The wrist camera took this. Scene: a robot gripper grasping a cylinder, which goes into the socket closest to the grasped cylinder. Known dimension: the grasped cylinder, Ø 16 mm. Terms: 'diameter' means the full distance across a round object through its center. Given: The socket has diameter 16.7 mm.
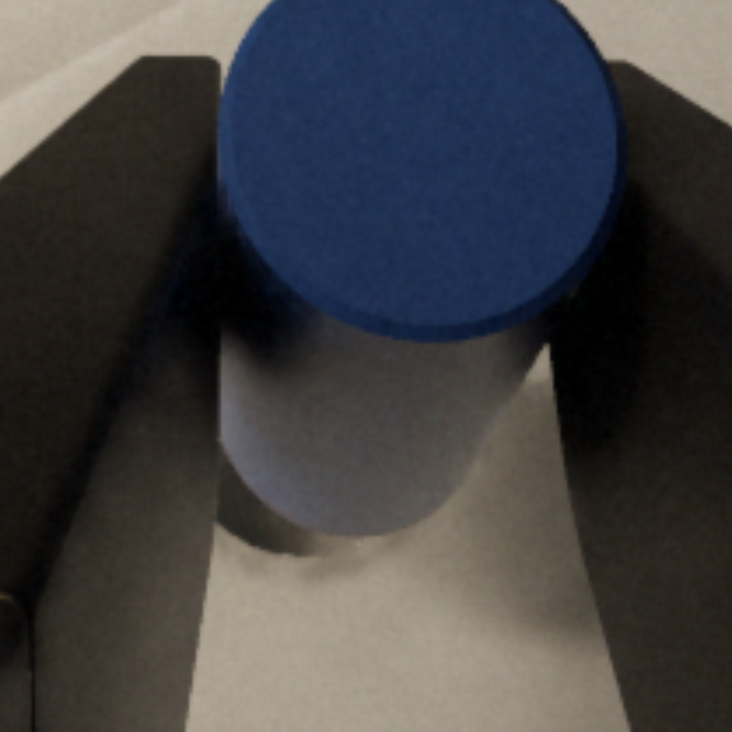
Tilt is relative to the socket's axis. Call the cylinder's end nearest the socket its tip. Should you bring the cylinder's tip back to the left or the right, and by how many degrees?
The right, 6°
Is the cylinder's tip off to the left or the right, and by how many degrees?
The left, 6°
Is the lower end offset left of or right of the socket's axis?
Right
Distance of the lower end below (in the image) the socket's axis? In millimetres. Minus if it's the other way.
3.2
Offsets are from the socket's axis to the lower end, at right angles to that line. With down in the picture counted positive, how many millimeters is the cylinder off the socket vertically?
3.2 mm
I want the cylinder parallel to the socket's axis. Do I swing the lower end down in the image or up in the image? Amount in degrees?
Down, 3 degrees
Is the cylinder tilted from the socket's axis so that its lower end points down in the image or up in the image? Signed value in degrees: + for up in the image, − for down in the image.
3
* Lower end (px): x=349, y=391
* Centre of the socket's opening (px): x=301, y=420
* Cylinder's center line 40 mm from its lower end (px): x=405, y=195
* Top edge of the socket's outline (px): x=297, y=293
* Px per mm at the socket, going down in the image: 15.5
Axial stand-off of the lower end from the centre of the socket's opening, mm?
Can't tell exactly when looking along the axis: about 12 to 29 mm. A side view would settle it.
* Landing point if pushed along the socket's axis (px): x=362, y=469
